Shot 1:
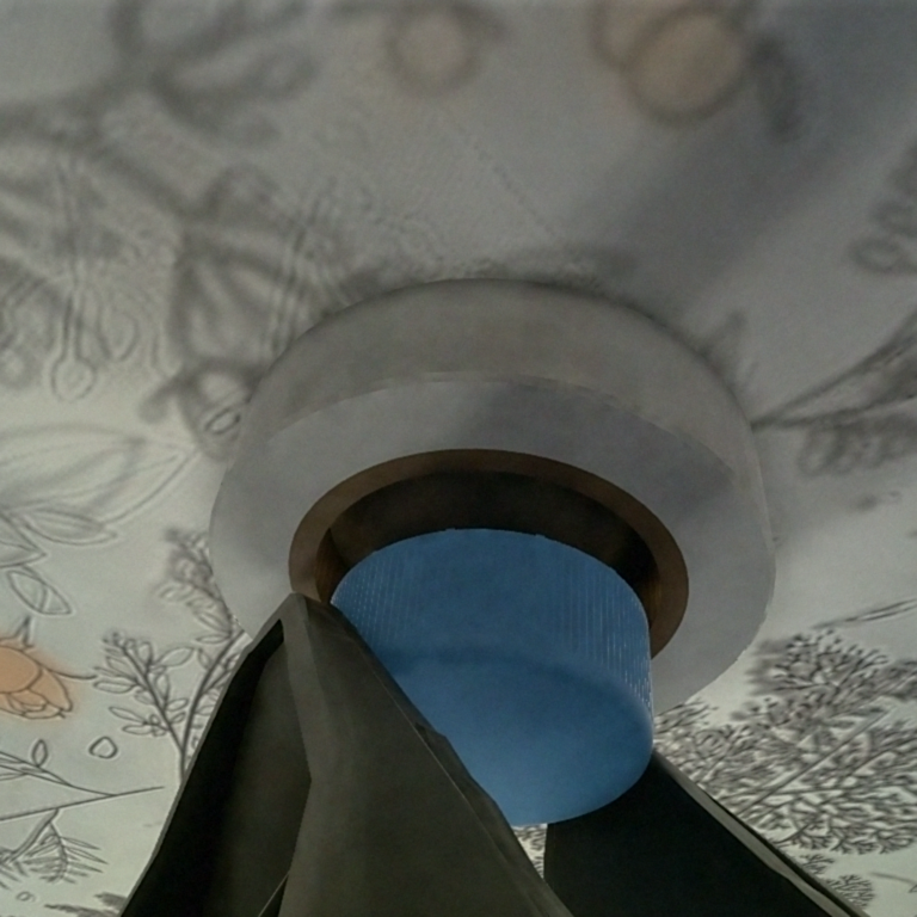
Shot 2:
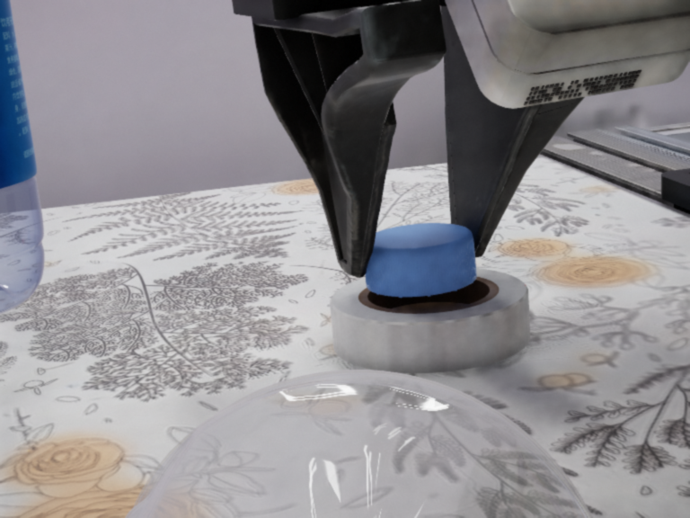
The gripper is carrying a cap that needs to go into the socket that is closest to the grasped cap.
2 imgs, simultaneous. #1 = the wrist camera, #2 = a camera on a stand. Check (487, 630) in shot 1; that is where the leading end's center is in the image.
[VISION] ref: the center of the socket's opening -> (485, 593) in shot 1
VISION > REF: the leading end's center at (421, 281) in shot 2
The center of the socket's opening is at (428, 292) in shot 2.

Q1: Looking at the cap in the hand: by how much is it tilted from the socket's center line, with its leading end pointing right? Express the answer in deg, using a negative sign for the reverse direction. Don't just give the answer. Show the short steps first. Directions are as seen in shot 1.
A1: Leading end at (487, 630)
10 mm back along its center line: (482, 716)
If it were straight, that would be at (480, 715)
The difference has a component of 2.1 px right
At about 10.46 px/mm, that's 2.1 / 10.46 = 0.2 mm
Its rear end leans asin(0.2 / 10) = 1° that way, so its leading end points left
Answer: -1
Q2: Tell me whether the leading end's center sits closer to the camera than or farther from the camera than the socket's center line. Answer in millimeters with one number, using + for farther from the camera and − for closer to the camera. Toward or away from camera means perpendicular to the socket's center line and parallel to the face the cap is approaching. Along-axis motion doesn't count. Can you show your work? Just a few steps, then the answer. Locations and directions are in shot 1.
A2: Shot 1: leading end at (487, 630), socket at (485, 593)
Shot 2: leading end at (421, 281), socket at (428, 292)
Let g be the gap along the axis, d the offset away from shot 1's camera, and s the offset to the right in shot 1
s ≈ 0.5 mm
In shot 1 it looks 3.8 mm out along the axis: 0.78 g + 0.62 d = 3.8
In shot 2 it looks -1.8 mm across the axis (right is positive): -0.79 d - 0.62 s = -1.8
Solving: g = 3.4 mm, d = 1.9 mm
Answer: +1.9
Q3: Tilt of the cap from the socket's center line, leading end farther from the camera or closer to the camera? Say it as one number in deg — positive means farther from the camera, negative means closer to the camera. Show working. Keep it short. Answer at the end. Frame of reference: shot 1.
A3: If it were straight, the cap would be seen about 54° from end-on
It's seen about 55° from end-on
Its rear end leans 55 - 54 = 1° farther from the camera, so its leading end points closer to the camera
Answer: -1
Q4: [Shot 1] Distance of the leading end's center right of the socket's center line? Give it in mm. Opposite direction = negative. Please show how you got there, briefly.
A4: Leading end at (487, 630), socket at (485, 593)
Gap along the axis ≈ 3.3 mm
Pushed straight in, it lands at (489, 605)
Its miss has a component of 4.5 px right
Scale that way ≈ 9.6 px/mm
Offset = 4.5 / 9.6 = 0.5 mm
Answer: +0.5
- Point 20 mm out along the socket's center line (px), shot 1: (470, 768)
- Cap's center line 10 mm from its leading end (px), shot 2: (418, 248)
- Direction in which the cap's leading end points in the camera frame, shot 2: [0.10, 0.96, 0.25]
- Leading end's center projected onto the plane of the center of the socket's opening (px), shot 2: (422, 292)
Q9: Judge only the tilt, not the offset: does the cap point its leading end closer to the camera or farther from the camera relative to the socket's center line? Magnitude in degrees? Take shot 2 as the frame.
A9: 0°
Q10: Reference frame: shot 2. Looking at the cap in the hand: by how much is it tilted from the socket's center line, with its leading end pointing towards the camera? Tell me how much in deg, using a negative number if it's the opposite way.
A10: 0
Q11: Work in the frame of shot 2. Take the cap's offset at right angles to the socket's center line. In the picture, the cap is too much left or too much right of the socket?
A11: Too much left
